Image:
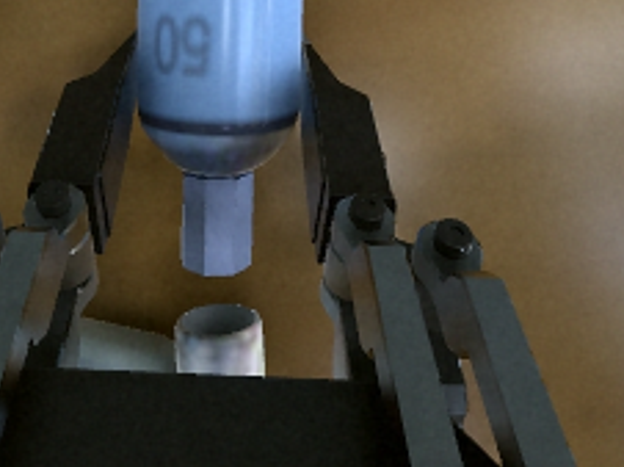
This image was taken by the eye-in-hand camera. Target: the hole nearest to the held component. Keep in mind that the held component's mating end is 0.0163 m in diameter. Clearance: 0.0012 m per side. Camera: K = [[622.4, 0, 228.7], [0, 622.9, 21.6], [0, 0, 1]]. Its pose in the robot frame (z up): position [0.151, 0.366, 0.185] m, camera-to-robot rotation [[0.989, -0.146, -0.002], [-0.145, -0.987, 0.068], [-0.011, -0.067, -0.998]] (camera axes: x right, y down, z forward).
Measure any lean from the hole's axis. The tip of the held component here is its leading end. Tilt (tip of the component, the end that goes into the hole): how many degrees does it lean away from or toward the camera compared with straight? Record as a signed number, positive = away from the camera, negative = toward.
7°

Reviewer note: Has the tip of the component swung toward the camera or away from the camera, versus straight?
The tip has swung 7° away from the camera.

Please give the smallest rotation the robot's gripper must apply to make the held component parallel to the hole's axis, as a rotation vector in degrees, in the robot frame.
[-7, 1, 4]

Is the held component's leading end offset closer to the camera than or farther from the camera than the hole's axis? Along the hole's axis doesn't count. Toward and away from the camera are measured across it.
Closer

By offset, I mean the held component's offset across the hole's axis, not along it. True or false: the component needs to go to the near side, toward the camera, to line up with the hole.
False

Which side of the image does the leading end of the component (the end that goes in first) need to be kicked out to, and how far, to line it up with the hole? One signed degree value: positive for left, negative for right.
-4°

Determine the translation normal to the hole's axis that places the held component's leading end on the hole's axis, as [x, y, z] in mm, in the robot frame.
[-0.5, 0.2, -9.5]

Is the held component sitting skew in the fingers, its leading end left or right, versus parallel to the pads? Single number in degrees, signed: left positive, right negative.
-1

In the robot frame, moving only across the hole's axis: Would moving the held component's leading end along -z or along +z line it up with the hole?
-z

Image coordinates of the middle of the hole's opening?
(218, 319)

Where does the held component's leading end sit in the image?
(215, 259)

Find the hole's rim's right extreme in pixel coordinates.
(255, 316)

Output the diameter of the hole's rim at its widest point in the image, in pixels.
74 px

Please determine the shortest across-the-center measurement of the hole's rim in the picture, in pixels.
31 px

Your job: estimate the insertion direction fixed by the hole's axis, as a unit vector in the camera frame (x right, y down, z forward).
[0.05, 1.00, -0.05]

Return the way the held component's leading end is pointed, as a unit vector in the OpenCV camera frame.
[-0.02, 1.00, 0.06]

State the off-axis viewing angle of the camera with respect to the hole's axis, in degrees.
68°

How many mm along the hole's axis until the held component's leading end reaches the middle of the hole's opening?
18.0 mm

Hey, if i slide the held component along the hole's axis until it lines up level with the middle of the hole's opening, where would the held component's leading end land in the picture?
(219, 335)
